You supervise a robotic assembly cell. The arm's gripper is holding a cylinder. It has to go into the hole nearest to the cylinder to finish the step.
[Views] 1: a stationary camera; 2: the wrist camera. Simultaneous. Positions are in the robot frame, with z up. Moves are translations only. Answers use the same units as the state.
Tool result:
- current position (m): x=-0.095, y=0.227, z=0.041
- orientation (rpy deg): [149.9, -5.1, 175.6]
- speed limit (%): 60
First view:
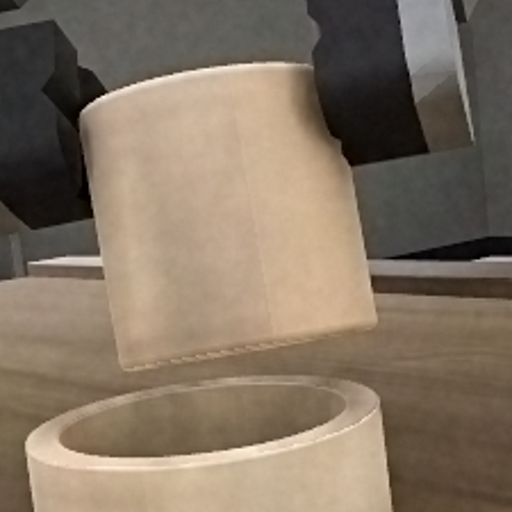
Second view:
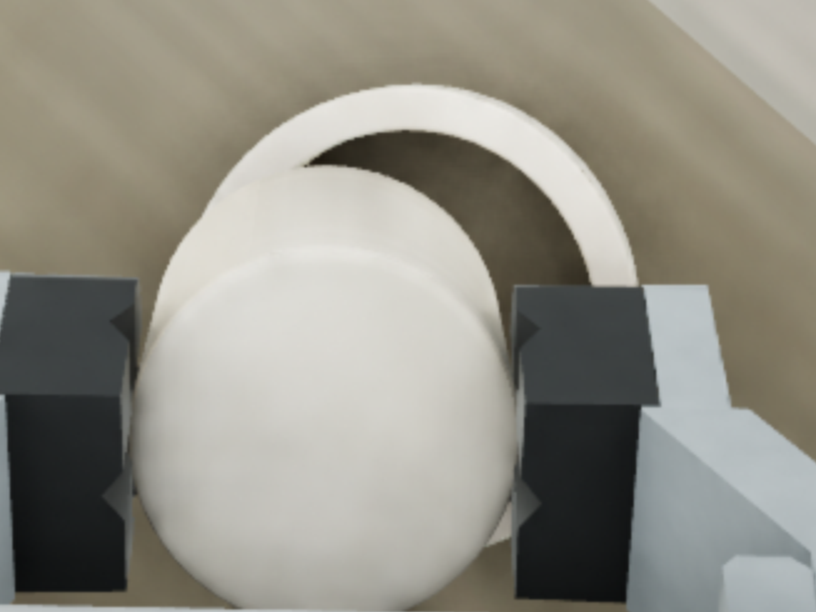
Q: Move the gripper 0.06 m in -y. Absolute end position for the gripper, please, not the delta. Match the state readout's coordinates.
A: x=-0.095, y=0.167, z=0.041

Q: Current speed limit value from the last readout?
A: 60%
